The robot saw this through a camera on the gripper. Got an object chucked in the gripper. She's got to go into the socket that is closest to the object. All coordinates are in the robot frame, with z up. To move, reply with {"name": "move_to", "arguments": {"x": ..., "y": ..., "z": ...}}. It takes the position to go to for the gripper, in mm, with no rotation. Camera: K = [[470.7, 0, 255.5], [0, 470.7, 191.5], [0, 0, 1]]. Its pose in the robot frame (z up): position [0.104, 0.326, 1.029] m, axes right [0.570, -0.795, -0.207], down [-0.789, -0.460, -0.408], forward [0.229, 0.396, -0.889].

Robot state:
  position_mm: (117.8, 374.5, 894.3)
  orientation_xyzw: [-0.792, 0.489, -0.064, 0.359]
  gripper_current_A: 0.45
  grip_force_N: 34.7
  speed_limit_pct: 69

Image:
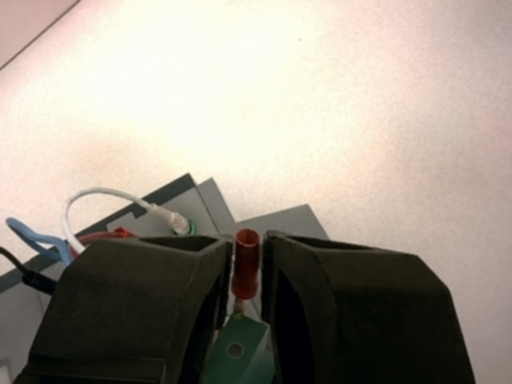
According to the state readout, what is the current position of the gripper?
(117.8, 374.5, 894.3)
